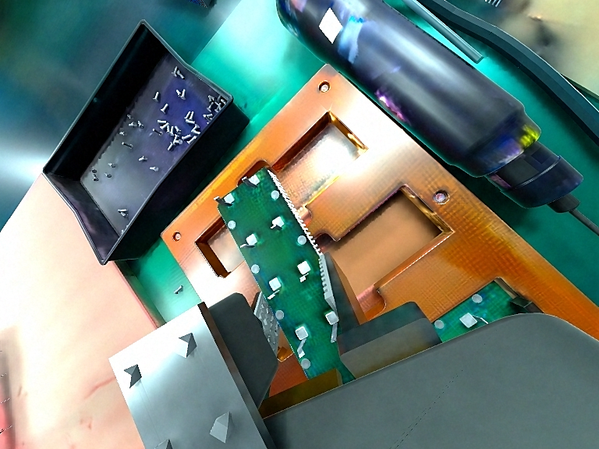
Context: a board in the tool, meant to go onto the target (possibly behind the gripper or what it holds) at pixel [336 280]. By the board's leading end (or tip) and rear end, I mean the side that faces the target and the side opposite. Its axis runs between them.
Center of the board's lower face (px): (306, 287)
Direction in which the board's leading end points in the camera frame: [0.24, 0.04, 0.97]
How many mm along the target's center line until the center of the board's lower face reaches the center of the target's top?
Unclear from nearly end-on: roughly 15 to 33 mm. A side view would settle it.
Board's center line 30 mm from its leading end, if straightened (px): (295, 301)
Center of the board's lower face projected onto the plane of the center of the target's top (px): (312, 280)
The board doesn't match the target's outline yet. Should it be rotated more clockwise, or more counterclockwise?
It should be rotated more counterclockwise.
